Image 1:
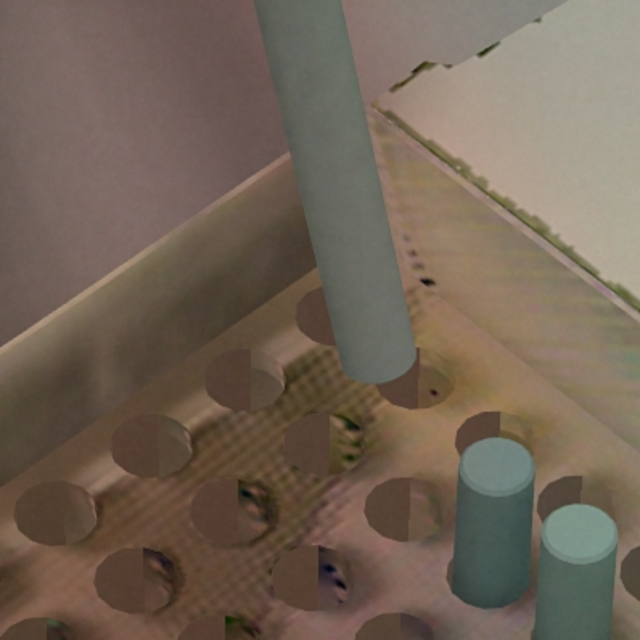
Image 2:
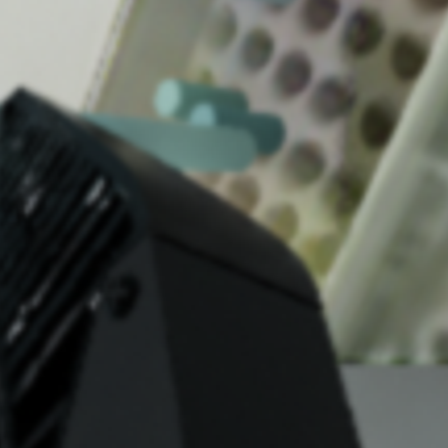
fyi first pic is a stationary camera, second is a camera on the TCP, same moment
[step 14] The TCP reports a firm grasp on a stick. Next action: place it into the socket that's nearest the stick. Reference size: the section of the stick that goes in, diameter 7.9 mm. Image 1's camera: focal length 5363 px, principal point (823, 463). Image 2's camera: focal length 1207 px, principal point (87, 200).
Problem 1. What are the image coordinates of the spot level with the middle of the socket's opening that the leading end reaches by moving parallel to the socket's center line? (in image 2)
(322, 163)

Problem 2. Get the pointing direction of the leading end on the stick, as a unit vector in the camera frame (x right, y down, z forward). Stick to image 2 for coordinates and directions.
[0.65, 0.01, 0.76]

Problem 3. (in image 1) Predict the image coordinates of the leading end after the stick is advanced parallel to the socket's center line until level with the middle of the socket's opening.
(375, 497)

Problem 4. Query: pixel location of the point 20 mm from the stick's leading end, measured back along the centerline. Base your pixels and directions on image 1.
(346, 214)

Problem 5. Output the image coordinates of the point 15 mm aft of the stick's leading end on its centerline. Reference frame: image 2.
(191, 147)

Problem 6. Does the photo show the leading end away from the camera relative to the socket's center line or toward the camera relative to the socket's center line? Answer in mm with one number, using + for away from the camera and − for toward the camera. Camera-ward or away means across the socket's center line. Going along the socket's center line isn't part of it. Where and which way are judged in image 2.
-4

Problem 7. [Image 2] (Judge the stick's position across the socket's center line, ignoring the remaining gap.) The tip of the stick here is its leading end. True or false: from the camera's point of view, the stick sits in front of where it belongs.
True

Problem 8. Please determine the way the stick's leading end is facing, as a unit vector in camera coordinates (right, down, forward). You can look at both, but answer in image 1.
[0.12, 0.73, 0.67]

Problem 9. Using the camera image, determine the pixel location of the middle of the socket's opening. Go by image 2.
(309, 161)

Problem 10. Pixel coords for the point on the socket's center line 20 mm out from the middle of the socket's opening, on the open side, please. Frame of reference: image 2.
(234, 149)

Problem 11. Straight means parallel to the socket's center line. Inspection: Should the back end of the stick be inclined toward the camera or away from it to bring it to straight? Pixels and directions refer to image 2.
The back end should be inclined 14° away from the camera.

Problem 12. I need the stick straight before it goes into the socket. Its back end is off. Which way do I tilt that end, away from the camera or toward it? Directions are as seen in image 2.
Away from the camera.

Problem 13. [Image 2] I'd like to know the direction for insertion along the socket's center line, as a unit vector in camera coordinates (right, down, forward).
[0.80, 0.09, 0.60]

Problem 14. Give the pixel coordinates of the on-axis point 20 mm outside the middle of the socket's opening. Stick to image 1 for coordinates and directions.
(410, 387)

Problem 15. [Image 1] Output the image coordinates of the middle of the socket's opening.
(405, 509)

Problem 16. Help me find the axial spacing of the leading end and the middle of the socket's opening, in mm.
22

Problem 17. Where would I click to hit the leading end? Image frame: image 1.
(379, 361)

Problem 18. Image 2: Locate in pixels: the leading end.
(239, 150)
